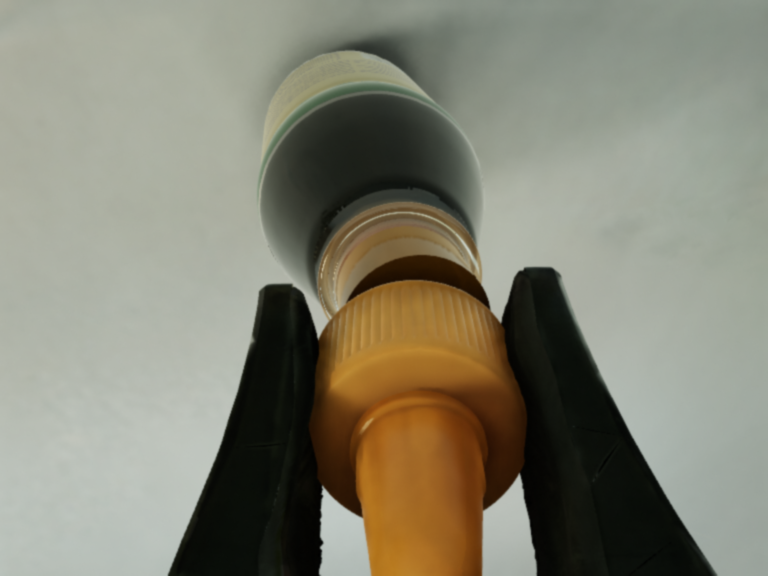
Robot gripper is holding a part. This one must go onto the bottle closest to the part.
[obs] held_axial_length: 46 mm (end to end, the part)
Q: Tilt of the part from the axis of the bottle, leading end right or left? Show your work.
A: Leading end at [412, 369]
30 mm back along its center line: [421, 499]
If it were straight, that would be at [452, 495]
The difference has a component of 30.4 px left
At about 8.42 px/mm, that's 30.4 / 8.42 = 3.6 mm
Its tail end leans asin(3.6 / 30) = 7° that way, so its leading end points right
=> Right

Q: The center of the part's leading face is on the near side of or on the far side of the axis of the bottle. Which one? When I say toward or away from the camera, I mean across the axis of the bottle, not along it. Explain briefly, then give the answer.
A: Leading end at [412, 369], bottle at [416, 326]
Gap along the axis ≈ 10.0 mm
Pushed straight on, it lands at [403, 340]
Its miss has a component of 8.9 px to the far side
Scale that way ≈ 5.3 px/mm
Offset = 8.9 / 5.3 = 1.7 mm
=> Far side

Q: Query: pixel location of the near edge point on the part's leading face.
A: [383, 282]

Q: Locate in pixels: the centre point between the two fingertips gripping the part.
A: [408, 304]

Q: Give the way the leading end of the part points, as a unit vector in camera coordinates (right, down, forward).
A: [0.00, -0.42, 0.91]

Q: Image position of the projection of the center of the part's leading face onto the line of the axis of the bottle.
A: [427, 355]
